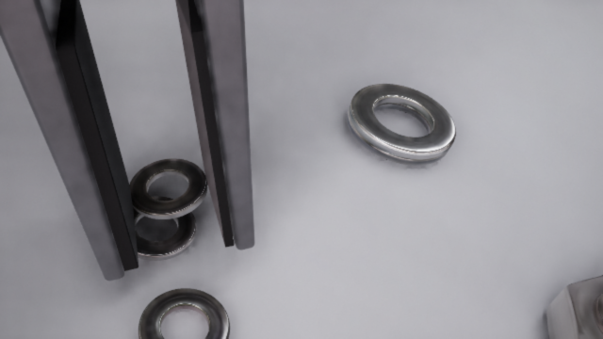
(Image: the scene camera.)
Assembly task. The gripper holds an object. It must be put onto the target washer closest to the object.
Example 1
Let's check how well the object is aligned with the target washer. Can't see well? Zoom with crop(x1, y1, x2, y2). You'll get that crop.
crop(90, 100, 260, 270)
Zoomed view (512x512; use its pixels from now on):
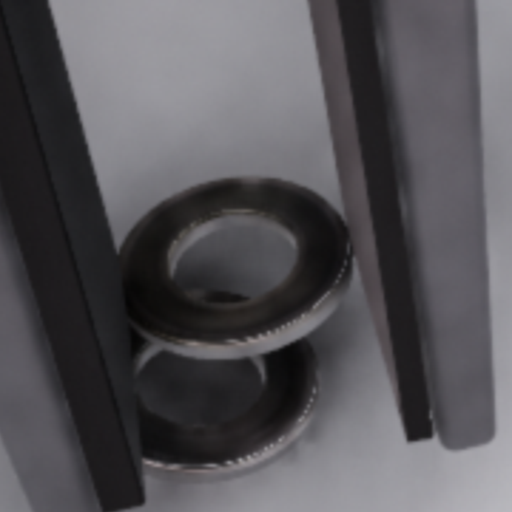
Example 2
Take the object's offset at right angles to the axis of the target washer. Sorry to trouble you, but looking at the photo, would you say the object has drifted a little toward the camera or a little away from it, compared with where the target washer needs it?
away
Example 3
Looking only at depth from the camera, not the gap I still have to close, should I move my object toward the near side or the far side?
Toward the near side.
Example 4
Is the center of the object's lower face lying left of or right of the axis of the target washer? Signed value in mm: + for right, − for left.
2.5
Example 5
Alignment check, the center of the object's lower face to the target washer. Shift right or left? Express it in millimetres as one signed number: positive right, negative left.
-2.5
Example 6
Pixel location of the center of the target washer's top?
(200, 374)
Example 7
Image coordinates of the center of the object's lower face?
(237, 271)
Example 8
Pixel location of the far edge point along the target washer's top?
(206, 286)
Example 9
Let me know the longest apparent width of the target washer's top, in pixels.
246
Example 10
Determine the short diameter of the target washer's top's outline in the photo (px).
182
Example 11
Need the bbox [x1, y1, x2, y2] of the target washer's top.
[76, 287, 321, 469]
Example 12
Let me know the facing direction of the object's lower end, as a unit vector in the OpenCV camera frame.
[-0.01, 0.70, 0.71]
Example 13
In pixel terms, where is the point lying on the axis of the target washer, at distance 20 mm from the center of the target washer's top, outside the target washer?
(208, 202)
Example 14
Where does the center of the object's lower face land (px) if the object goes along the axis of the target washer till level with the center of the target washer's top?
(234, 305)
